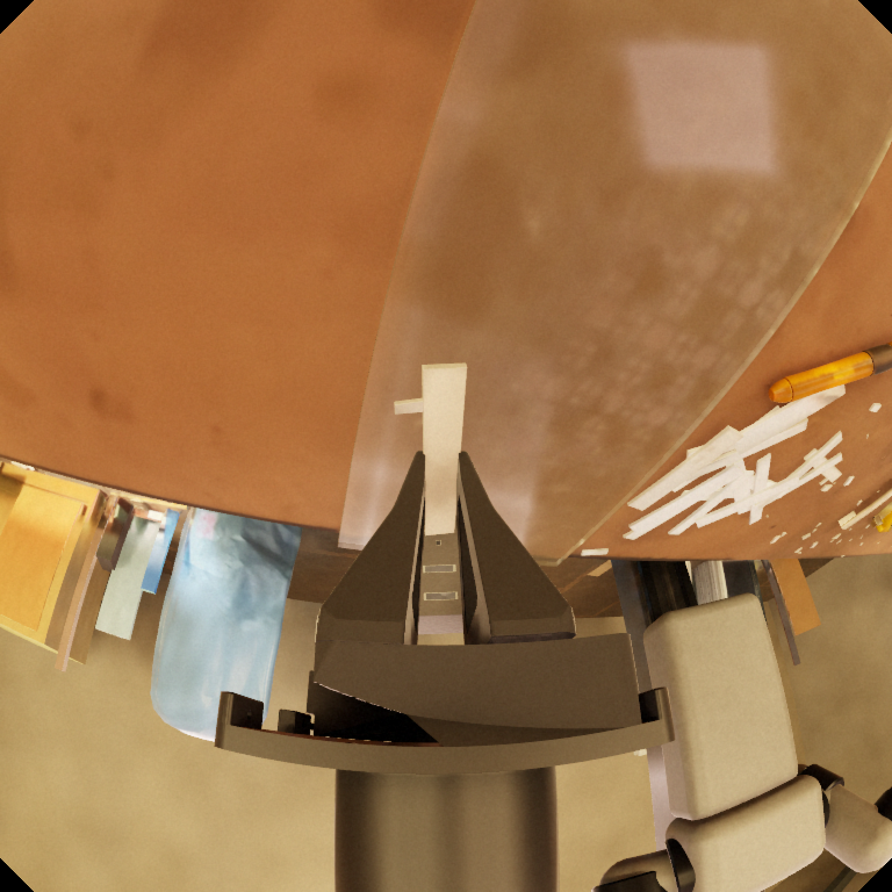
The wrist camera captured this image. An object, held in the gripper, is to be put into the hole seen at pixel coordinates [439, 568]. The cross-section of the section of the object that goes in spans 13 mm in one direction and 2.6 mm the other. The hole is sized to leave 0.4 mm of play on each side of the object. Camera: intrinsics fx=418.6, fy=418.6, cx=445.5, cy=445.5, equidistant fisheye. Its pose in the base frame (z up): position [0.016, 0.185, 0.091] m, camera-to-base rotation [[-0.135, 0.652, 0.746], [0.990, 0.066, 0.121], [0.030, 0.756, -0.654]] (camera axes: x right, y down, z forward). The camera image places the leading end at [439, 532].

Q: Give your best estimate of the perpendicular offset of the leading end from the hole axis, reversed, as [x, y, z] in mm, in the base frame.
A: [0.0, -0.2, 6.0]
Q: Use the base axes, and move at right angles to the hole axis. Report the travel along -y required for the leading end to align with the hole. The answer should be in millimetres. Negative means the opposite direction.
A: 0.2
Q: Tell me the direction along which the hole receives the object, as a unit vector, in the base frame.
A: [0.99, 0.12, 0.00]
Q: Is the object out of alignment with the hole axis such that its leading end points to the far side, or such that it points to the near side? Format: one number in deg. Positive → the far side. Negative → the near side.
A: -5
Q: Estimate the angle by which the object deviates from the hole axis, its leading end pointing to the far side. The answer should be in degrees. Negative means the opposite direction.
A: -5
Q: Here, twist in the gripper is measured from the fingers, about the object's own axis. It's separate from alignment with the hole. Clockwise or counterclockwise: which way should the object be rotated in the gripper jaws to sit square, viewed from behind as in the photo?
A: Clockwise
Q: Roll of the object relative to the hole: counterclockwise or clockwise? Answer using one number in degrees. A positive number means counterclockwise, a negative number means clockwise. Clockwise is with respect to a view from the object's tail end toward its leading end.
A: 5
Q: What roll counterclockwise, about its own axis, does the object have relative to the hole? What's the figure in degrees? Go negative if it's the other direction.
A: 5
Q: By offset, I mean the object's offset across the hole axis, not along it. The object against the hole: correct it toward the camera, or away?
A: toward the camera
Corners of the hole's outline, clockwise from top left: [425, 566], [453, 565], [453, 571], [425, 572]
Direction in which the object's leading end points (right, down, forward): [-0.02, 0.72, 0.70]
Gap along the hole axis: 26.1 mm
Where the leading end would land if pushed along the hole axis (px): [439, 557]
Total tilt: 5 degrees
